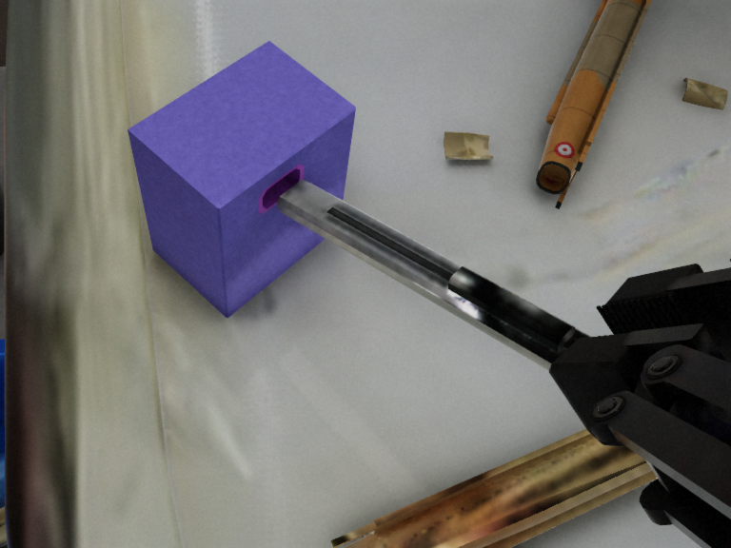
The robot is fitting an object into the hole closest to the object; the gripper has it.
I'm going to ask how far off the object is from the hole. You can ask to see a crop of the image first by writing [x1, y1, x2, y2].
[230, 120, 390, 280]
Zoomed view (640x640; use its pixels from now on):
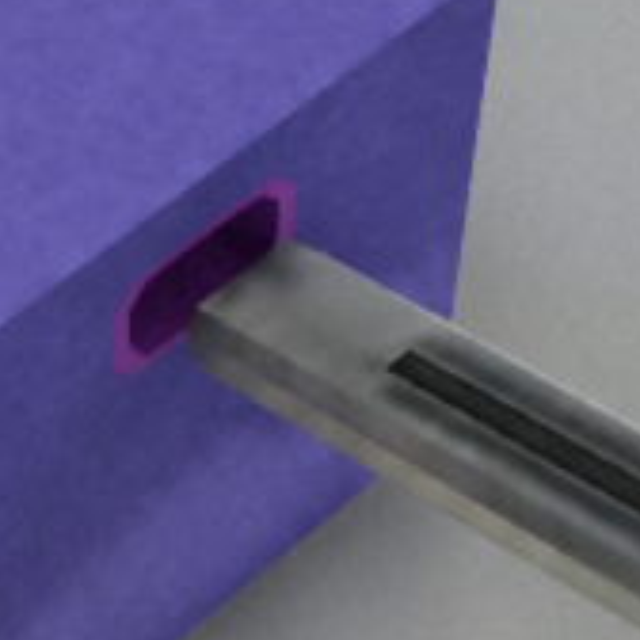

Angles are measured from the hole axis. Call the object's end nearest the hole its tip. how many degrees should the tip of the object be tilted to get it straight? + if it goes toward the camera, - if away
+14.8°

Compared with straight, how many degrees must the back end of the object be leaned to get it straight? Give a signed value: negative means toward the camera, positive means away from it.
+14.8°

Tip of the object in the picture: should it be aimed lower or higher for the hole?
higher

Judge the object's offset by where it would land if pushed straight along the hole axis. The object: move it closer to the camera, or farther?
Farther

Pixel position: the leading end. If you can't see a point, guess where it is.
(249, 303)

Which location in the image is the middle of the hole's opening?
(204, 275)

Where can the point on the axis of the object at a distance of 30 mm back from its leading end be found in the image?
(618, 514)

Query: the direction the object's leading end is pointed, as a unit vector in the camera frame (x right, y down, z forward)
[-0.73, -0.44, 0.52]

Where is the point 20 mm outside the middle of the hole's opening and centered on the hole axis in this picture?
(439, 472)

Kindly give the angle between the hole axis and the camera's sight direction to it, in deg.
64.8°

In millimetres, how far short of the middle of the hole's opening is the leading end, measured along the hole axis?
4.4 mm

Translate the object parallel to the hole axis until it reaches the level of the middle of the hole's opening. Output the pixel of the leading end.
(198, 260)
